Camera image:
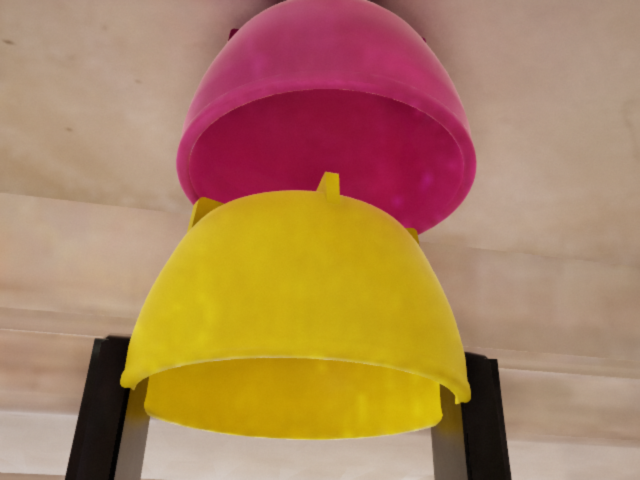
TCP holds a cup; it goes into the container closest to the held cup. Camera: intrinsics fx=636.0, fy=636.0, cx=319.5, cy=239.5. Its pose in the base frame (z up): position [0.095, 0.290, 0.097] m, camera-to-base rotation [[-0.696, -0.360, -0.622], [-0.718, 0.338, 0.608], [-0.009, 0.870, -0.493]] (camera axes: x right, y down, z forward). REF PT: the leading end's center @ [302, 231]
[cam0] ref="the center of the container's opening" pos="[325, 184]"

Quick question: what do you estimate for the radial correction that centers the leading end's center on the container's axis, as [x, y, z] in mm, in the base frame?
[-0.7, -5.7, 0.0]
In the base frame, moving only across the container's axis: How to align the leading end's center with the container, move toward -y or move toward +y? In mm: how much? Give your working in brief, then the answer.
Move to the right ≈ 4.5 mm, along [-0.71, -0.71, 0.00]
Move away from the viewer ≈ -3.5 mm, along [-0.71, 0.71, 0.00]
y: 4.5 × -0.71 + -3.5 × 0.71 = -5.7 mm
=> 5.7 mm -y
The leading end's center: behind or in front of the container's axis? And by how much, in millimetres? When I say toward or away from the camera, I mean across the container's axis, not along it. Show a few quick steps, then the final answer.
Leading end at [302, 231], container at [325, 184]
Gap along the axis ≈ 8.9 mm
Pushed straight in, it lands at [303, 194]
Its miss has a component of 9.9 px away from the viewer
Scale that way ≈ 2.78 px/mm
Offset = 9.9 / 2.78 = 3.6 mm
=> 3.6 mm behind
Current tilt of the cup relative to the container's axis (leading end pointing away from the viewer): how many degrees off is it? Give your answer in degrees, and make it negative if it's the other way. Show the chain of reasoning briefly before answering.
Leading end at [302, 231]
30 mm back along its center line: [296, 381]
If it were straight, that would be at [298, 380]
The difference has a component of 1.2 px away from the viewer
At about 1.72 px/mm, that's 1.2 / 1.72 = 0.7 mm
Its rear end leans asin(0.7 / 30) = 1° that way, so its leading end points toward the viewer
=> -1
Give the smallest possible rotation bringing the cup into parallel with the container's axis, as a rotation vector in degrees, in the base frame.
[1, 1, 0]
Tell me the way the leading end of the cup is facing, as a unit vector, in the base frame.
[0.01, -0.02, -1.00]
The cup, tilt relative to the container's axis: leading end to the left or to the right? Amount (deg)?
1° right
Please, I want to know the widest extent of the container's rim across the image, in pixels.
277
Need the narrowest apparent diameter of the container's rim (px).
159
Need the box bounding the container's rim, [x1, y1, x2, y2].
[187, 90, 464, 250]
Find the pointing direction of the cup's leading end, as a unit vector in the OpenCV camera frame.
[0.02, -0.88, 0.47]
